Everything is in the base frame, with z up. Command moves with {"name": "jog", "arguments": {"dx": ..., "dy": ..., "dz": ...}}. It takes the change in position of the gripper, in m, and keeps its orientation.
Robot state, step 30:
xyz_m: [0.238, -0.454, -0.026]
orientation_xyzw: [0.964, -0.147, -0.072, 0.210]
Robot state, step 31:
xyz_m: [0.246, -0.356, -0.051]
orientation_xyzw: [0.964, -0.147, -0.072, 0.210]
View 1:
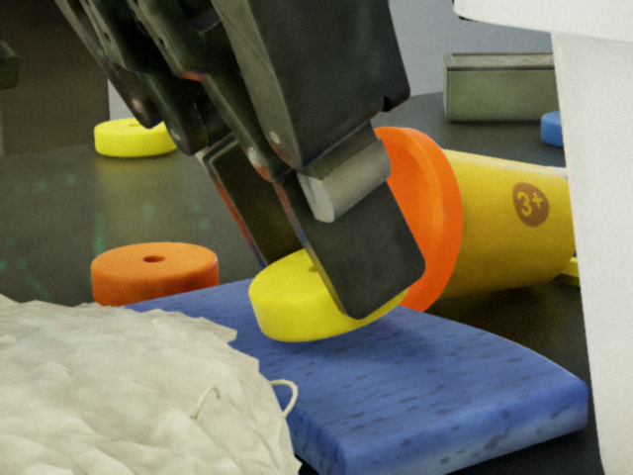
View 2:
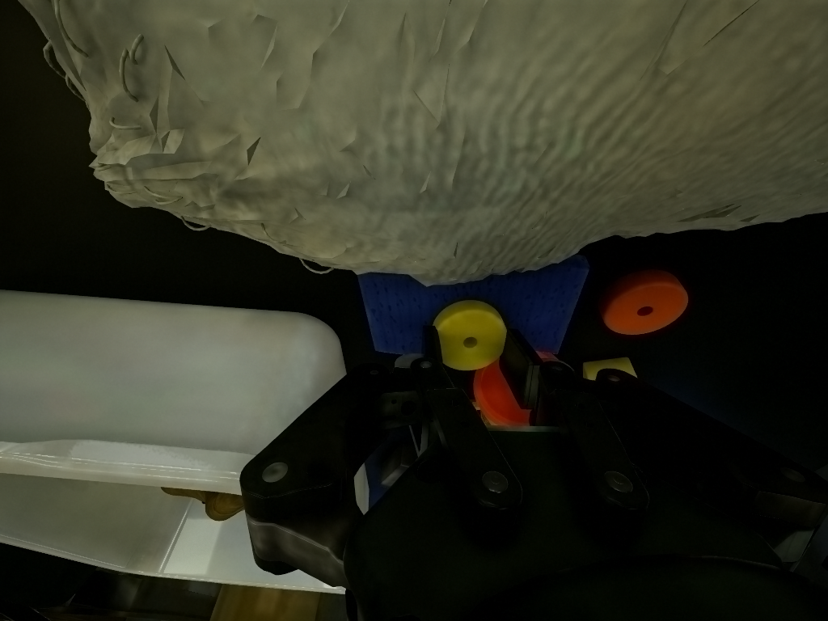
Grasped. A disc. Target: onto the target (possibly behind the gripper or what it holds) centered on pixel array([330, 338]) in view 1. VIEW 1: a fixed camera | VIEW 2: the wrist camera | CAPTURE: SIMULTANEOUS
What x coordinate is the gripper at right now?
0.246 m

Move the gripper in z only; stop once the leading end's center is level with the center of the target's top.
{"name": "jog", "arguments": {"dx": 0.000, "dy": 0.000, "dz": -0.007}}

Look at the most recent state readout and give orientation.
[0.964, -0.147, -0.072, 0.210]

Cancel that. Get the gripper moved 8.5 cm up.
{"name": "jog", "arguments": {"dx": 0.000, "dy": 0.000, "dz": 0.085}}
